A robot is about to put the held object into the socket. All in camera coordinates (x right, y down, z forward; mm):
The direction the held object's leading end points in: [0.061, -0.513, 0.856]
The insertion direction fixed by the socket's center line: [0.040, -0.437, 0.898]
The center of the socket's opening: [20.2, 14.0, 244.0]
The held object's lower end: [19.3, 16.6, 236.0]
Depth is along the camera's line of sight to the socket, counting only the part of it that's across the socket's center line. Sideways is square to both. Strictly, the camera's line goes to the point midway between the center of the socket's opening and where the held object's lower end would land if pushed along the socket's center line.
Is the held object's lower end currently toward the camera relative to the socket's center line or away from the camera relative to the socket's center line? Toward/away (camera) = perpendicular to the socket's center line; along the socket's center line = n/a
Toward
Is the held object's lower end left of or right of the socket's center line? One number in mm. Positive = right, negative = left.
0
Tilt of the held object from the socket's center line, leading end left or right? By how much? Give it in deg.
Right, 2°
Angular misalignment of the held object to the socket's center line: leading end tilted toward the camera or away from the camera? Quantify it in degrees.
Toward, 5°
